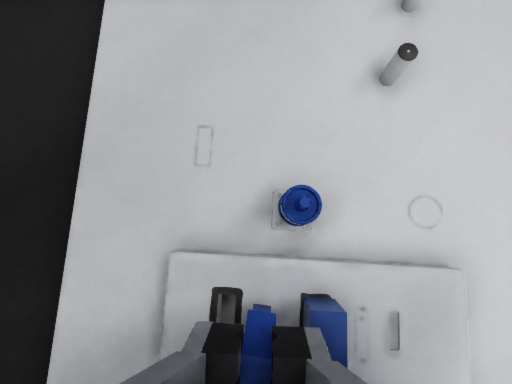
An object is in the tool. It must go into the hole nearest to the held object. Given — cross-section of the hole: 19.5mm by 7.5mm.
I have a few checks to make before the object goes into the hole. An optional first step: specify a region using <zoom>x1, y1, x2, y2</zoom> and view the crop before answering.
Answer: <zoom>190, 254, 320, 384</zoom>
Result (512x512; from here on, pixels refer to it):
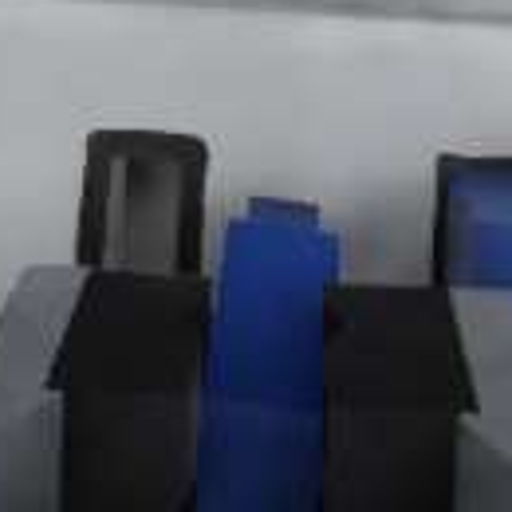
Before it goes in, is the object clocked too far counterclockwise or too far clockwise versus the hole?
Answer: clockwise
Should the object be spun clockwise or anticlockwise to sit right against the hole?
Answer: anticlockwise
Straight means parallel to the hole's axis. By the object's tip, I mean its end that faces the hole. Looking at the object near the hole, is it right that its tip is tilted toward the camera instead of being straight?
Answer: Yes
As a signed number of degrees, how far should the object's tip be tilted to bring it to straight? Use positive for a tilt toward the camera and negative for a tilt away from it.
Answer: -5°
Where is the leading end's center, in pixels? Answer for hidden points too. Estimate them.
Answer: [271, 297]
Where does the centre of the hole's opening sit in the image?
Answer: [138, 259]
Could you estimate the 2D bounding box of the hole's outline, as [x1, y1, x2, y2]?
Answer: [93, 155, 182, 367]
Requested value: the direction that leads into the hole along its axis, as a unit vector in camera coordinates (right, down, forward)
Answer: [0.05, 0.14, 0.99]
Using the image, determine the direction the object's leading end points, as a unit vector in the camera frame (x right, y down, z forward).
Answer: [0.05, 0.05, 1.00]
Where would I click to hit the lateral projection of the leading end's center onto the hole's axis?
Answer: [132, 272]
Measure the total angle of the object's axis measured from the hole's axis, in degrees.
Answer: 5 deg
